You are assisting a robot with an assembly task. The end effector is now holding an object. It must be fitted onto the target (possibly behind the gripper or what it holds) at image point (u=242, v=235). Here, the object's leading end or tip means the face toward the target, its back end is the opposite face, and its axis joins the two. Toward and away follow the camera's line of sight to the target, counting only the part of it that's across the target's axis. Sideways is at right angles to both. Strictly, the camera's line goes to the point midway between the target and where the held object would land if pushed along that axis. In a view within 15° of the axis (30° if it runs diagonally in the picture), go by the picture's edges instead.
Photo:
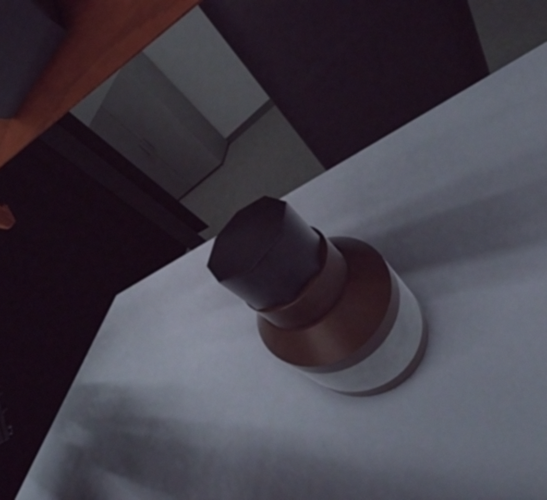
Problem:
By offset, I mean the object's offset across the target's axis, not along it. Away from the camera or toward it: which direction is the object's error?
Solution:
Toward the camera.
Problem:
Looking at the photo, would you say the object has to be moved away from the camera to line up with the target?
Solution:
Yes
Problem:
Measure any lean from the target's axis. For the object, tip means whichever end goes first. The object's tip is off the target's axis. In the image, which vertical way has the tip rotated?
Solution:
Down
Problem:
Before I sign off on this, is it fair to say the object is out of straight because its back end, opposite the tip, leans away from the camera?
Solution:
No
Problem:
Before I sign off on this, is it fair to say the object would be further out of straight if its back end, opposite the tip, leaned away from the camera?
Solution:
No
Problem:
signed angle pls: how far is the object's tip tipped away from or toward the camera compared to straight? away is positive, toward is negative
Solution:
+14°
